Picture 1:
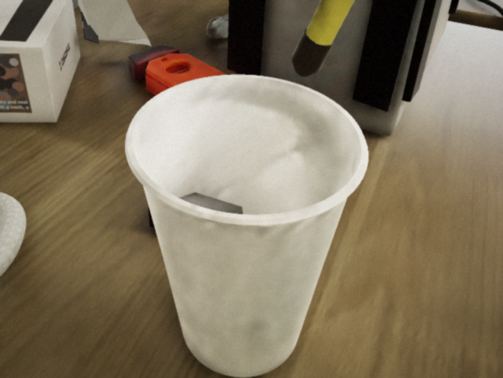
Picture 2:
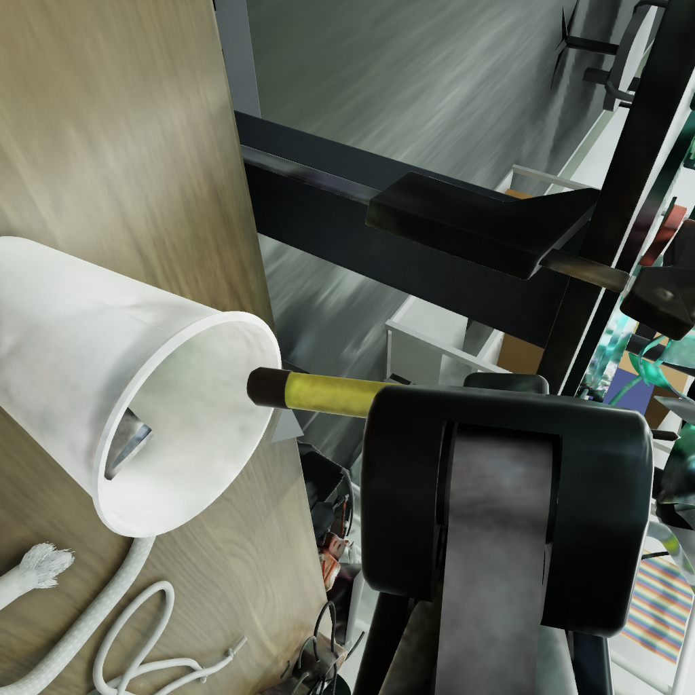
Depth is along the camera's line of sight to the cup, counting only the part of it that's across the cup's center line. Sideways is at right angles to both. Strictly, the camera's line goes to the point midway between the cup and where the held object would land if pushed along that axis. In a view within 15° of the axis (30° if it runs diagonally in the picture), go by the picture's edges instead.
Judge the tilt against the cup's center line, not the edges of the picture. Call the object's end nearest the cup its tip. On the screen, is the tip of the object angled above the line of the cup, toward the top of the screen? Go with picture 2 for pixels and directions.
No

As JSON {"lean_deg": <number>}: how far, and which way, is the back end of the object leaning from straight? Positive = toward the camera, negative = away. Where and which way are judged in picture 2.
{"lean_deg": -3}

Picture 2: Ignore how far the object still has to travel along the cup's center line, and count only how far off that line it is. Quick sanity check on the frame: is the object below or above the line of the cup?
Above

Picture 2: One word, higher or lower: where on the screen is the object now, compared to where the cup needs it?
higher

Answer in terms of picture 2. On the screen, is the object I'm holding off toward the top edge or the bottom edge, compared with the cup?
top

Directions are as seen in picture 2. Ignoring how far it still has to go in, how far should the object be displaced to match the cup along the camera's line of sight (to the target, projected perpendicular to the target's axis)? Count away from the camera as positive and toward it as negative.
+18 mm
